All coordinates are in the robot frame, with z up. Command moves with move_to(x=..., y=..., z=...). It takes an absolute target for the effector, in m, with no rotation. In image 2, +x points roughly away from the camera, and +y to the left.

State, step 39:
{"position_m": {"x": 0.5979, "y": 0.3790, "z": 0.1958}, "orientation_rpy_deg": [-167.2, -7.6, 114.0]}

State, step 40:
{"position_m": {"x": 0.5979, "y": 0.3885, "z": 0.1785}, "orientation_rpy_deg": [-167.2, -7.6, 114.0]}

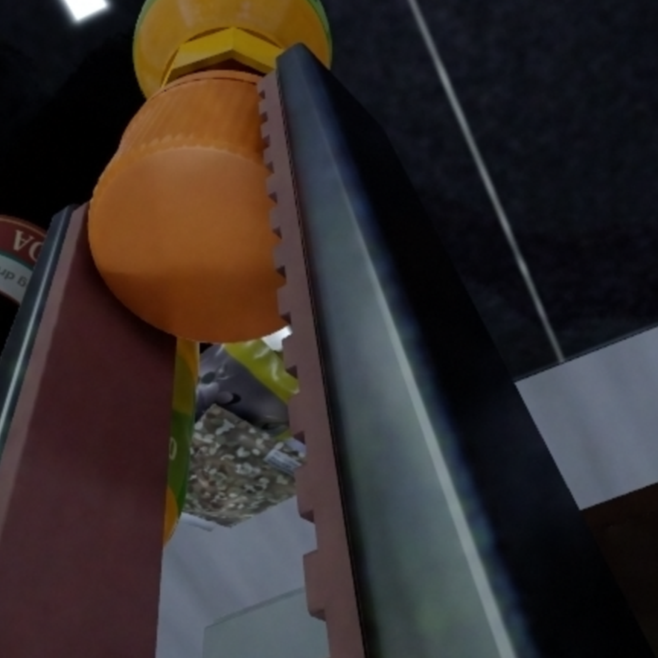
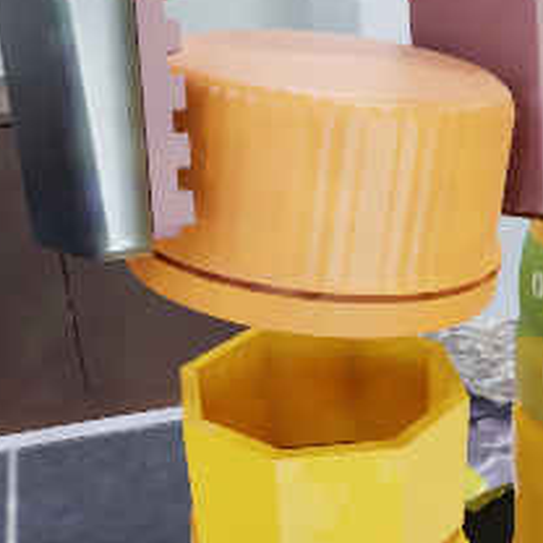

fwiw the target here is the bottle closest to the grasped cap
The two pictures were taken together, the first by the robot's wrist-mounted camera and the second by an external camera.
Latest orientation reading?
[-167.2, -7.6, 114.0]
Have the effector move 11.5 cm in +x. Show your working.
Now at {"x": 0.5979, "y": 0.3885, "z": 0.1785}
Move by {"x": 0.1150, "y": 0.0000, "z": 0.0000}
x: 0.5979 + 0.1150 = 0.7129
y: 0.3885 + 0.0000 = 0.3885
z: 0.1785 + 0.0000 = 0.1785
Answer: move_to(x=0.7129, y=0.3885, z=0.1785)
